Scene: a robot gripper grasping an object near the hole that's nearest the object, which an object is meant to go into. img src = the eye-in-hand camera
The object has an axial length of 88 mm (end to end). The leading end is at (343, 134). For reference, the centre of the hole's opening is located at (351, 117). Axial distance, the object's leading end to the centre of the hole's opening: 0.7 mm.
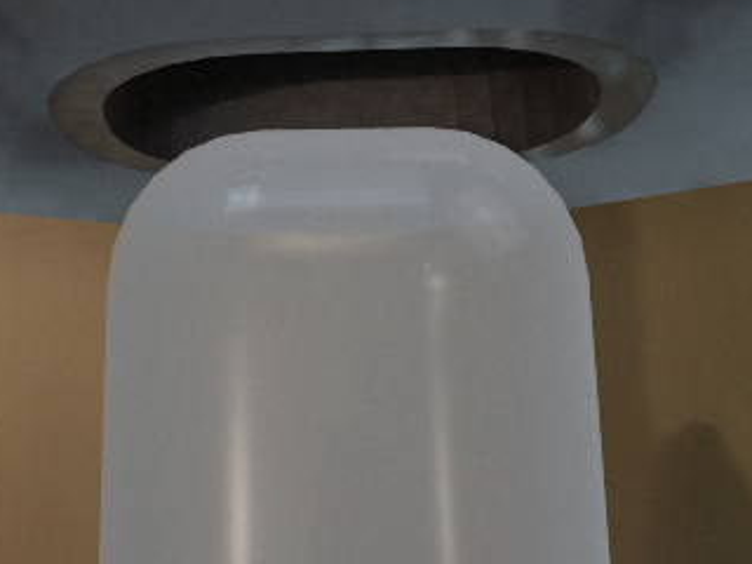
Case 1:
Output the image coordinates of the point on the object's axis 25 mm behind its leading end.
(351, 490)
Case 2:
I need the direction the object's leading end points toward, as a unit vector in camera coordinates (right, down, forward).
[-0.02, -0.96, 0.27]
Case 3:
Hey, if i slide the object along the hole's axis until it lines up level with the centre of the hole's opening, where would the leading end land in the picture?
(343, 125)
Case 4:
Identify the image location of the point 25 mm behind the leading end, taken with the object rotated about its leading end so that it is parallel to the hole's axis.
(358, 492)
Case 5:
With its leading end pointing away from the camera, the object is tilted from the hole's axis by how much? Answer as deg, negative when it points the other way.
-8
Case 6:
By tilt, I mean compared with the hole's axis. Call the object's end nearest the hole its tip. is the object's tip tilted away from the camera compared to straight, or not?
no
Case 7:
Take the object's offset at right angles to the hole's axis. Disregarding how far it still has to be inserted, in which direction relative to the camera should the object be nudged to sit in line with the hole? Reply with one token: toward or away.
toward
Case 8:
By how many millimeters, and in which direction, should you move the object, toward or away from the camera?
1.9 mm toward the camera
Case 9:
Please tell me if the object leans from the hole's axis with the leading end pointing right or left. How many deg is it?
Right, 1 degree
